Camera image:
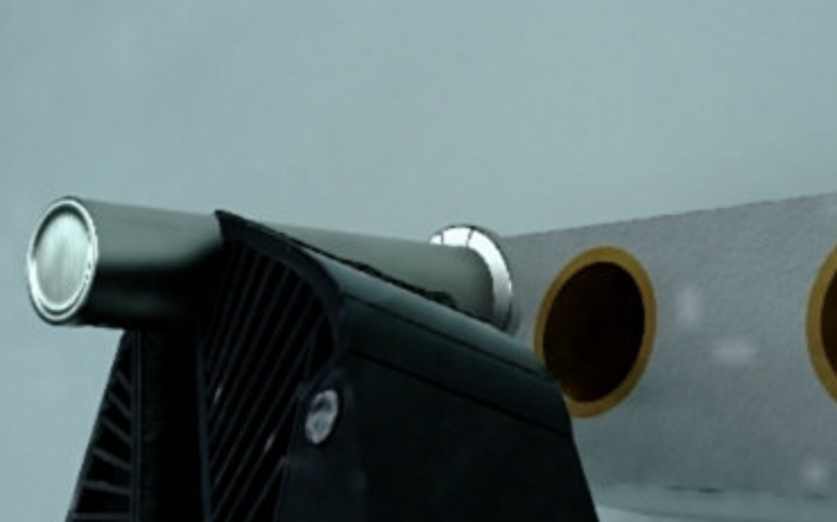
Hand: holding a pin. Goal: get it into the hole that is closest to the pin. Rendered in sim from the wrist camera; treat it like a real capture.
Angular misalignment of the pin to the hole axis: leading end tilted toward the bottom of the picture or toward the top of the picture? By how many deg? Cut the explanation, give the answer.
up, 7.4°

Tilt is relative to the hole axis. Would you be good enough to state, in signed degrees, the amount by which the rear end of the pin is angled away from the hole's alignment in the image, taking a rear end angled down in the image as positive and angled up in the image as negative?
+7.4°

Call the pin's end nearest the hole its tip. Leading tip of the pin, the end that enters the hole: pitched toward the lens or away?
Away

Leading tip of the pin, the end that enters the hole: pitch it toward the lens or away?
Toward the lens

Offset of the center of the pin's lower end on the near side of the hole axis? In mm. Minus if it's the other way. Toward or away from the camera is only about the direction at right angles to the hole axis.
0.4
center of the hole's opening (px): [592, 331]
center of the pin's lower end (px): [471, 297]
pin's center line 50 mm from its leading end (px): [167, 270]
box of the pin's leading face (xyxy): [419, 226, 526, 369]
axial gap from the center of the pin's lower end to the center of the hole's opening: 23.0 mm
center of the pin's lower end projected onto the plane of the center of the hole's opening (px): [593, 333]
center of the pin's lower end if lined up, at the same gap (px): [469, 295]
